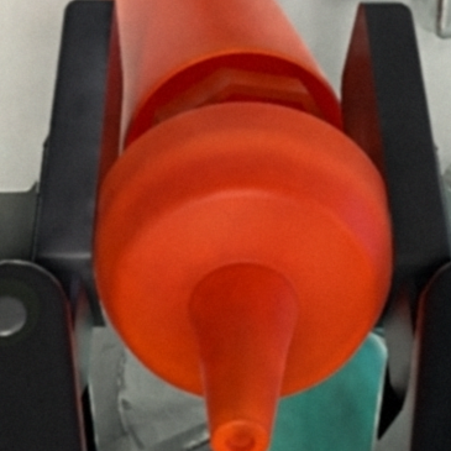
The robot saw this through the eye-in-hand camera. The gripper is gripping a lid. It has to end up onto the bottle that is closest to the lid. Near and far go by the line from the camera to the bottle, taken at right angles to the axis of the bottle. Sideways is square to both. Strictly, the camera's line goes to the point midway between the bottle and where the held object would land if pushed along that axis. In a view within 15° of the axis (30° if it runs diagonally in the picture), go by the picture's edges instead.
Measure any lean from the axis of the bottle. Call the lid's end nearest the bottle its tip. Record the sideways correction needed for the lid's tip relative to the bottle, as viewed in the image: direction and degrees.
Left, 10°

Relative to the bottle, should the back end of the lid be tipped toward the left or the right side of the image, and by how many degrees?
Toward the right side, 10 degrees

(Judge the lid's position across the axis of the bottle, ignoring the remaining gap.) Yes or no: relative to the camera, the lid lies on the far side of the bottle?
No

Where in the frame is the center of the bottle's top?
(249, 177)

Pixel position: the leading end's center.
(242, 237)

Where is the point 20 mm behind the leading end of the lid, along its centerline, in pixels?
(249, 345)

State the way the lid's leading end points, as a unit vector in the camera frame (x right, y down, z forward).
[-0.02, -0.42, 0.91]

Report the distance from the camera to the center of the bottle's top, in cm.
13.0 cm

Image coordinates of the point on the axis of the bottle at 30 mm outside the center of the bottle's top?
(308, 294)

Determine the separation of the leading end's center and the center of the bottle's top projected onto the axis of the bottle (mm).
22.4

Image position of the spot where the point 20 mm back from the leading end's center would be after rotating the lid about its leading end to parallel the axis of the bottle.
(287, 339)

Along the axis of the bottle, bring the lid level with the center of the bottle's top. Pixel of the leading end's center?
(207, 157)

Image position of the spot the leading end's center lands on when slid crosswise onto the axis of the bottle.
(290, 259)

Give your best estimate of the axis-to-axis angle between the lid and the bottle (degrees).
11
